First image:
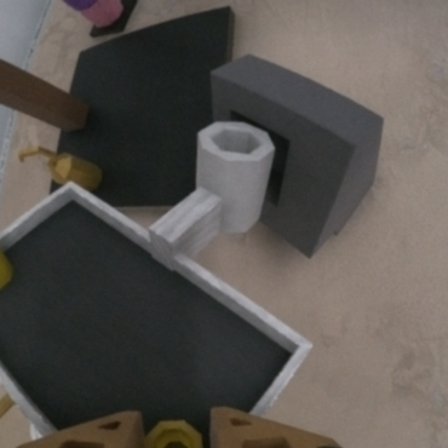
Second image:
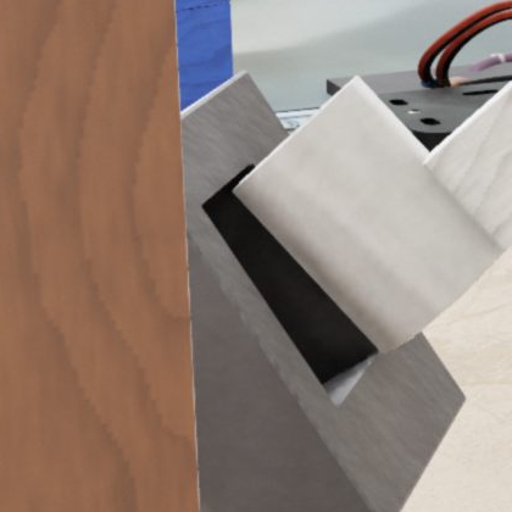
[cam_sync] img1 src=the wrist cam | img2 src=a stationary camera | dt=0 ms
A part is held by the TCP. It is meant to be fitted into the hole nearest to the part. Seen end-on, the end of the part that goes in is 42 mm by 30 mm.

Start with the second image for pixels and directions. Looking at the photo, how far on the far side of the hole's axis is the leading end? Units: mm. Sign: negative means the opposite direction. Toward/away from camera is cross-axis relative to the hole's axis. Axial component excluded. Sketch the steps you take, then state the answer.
The second image: leading end at (312, 265), hole at (293, 281)
The first image: leading end at (249, 164), hole at (256, 160)
Let g be the gap along the axis, d the offset away from the second image's camera, and s the offset downward in the second image
s ≈ -0.7 mm
In the second image it looks 4.8 mm out along the axis: 0.93 g + 0.38 d = 4.8
In the first image it looks -0.4 mm across the axis (down is positive): 0.9 d + 0.43 s = -0.4
Solving: g = 5.2 mm, d = -0.1 mm
Answer: -0.1

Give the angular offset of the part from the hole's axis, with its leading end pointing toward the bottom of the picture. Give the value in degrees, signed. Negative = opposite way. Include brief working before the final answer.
Leading end at (312, 265)
30 mm back along its center line: (429, 162)
If it were straight, that would be at (442, 186)
The difference has a component of 27.5 px toward the top of the picture
At about 5.41 px/mm, that's 27.5 / 5.41 = 5.1 mm
Its rear end leans asin(5.1 / 30) = 10° that way, so its leading end points toward the bottom of the picture
Answer: 10

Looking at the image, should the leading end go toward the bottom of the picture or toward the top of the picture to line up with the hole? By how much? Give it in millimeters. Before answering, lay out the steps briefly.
Leading end at (312, 265), hole at (293, 281)
Gap along the axis ≈ 5.2 mm
Pushed straight in, it lands at (291, 278)
Its miss has a component of 3.4 px toward the top of the picture
Scale that way ≈ 5.23 px/mm
Offset = 3.4 / 5.23 = 0.7 mm
Answer: Down, 0.7 mm

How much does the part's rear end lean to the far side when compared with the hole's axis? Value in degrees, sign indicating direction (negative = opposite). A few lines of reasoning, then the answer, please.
If it were straight, the part would be seen about 68° from end-on
It's seen about 74° from end-on
Its rear end leans 74 - 68 = 6° to the far side, so its leading end points to the near side
Answer: 6
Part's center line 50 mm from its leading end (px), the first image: (180, 219)
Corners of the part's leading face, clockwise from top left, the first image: (240, 120), (270, 133), (256, 203), (231, 189)
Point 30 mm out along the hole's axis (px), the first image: (213, 192)
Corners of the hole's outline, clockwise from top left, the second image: (200, 205), (251, 162), (379, 351), (337, 408)
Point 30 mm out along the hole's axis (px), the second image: (421, 203)
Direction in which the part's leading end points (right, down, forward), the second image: [-0.68, 0.65, 0.35]
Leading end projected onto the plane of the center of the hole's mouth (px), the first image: (255, 158)
